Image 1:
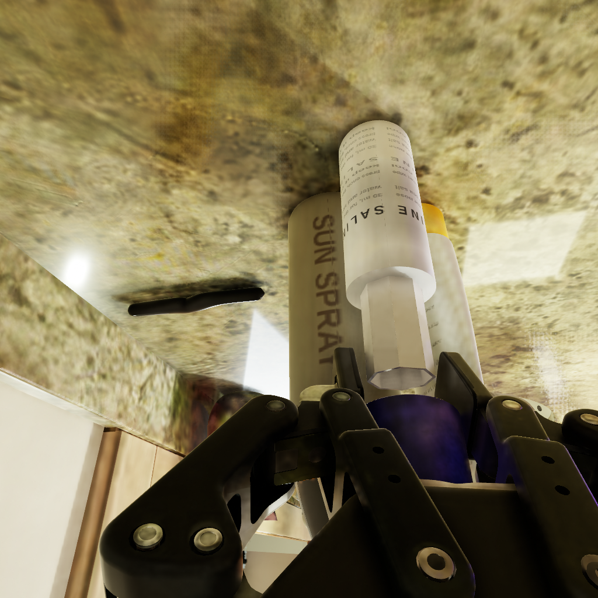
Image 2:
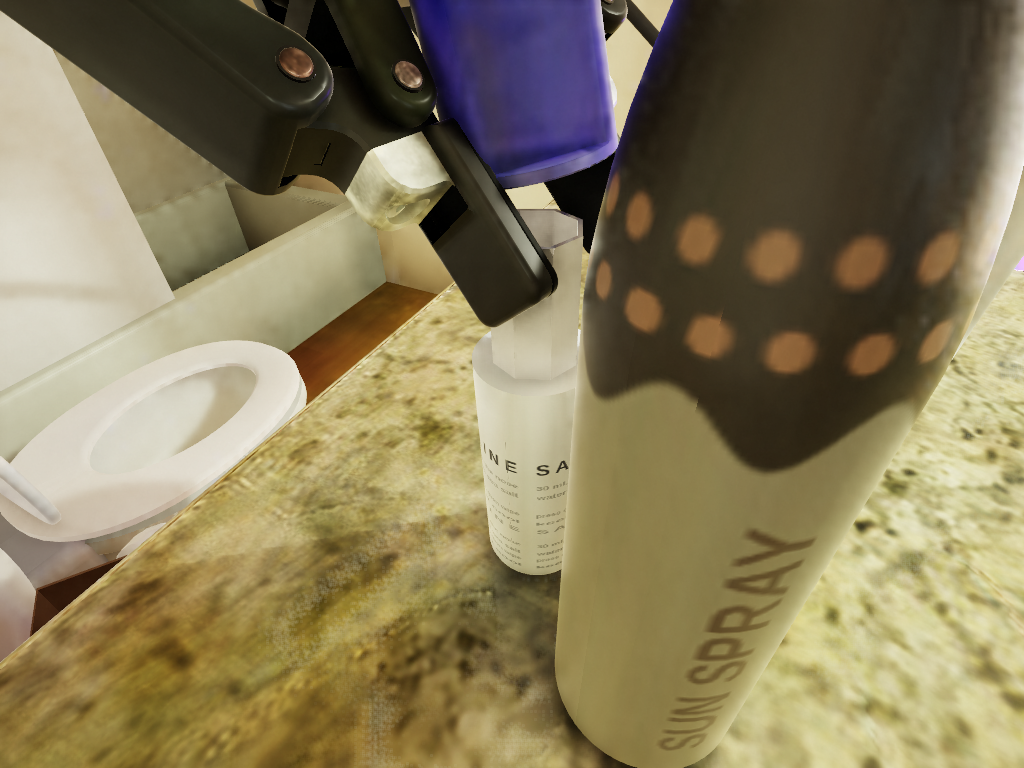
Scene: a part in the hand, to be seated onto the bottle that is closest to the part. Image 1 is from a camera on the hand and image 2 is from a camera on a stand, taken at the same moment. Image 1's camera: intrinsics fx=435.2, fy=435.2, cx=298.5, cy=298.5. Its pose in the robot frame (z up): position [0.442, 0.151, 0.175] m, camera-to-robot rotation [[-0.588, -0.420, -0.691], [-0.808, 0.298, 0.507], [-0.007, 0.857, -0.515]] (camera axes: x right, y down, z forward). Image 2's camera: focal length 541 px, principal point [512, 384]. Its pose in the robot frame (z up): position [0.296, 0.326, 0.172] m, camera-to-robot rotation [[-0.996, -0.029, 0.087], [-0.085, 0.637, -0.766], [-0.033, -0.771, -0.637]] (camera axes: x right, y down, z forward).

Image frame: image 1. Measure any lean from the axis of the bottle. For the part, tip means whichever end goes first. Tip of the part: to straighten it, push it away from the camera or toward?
Toward
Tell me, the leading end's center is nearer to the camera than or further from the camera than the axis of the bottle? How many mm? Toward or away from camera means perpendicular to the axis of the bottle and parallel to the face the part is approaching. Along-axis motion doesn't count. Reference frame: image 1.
0.4 mm further
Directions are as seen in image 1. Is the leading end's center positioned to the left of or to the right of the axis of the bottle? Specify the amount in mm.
0.2 mm left
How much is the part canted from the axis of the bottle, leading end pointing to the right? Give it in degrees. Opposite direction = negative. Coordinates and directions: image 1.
0
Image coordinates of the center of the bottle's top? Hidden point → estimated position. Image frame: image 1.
[400, 379]
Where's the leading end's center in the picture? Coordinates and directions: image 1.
[405, 420]
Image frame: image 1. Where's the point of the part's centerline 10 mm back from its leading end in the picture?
[408, 449]
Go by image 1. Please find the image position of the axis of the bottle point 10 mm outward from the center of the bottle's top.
[404, 407]
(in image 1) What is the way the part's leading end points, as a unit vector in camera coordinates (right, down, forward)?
[0.06, -0.73, 0.68]
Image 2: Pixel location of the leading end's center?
[535, 163]
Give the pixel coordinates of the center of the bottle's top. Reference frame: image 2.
[534, 227]
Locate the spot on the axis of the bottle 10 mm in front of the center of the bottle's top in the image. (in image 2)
[534, 183]
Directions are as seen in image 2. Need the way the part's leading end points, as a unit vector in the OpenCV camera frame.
[0.22, 0.81, 0.54]
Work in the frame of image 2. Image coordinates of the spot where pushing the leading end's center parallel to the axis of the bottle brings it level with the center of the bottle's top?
[535, 228]
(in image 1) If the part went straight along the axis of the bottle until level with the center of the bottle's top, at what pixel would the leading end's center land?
[400, 379]
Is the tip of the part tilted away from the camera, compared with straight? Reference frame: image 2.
No
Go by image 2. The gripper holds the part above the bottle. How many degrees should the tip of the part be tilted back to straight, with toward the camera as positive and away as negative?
-5°
